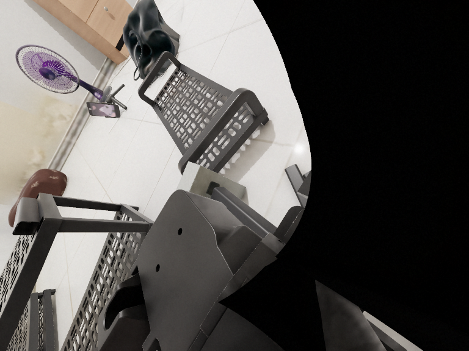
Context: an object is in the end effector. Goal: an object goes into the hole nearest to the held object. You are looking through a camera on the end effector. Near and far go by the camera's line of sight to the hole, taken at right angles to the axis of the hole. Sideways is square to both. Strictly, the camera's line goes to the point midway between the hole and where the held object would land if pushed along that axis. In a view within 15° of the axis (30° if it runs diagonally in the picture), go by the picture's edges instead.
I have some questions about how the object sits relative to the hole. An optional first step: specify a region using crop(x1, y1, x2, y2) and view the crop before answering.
crop(180, 150, 280, 250)
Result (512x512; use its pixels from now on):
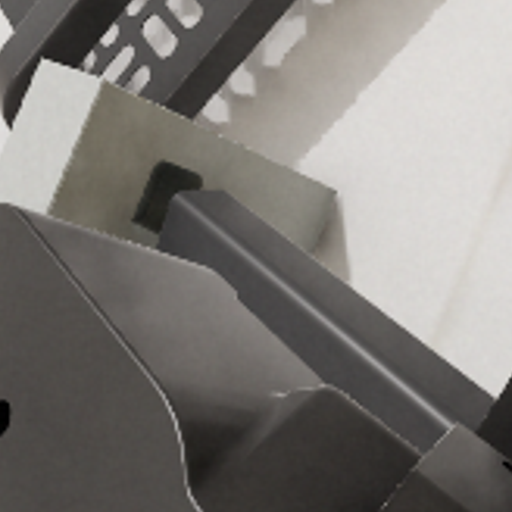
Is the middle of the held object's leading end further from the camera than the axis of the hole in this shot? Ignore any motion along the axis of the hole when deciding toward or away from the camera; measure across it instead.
no
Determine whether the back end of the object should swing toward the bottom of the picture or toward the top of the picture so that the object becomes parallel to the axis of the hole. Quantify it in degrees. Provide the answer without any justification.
11 deg up
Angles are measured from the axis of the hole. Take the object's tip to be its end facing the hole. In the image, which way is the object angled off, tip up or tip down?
Tip up
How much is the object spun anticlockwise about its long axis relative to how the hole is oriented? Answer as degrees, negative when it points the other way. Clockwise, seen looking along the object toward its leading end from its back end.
+18
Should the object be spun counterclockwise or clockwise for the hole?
Clockwise
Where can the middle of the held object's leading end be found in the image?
(191, 221)
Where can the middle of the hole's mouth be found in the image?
(168, 202)
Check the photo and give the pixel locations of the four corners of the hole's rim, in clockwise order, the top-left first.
(157, 157), (205, 176), (178, 243), (127, 230)
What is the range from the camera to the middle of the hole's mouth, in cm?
25.5 cm
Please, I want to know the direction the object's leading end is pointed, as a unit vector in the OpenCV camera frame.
[-0.64, -0.41, 0.66]
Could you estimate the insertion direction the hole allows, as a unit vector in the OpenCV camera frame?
[-0.76, -0.25, 0.61]
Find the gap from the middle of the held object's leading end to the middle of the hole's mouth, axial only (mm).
14
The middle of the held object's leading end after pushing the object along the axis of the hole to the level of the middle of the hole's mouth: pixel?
(160, 206)
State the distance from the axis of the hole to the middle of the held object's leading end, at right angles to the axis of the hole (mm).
3
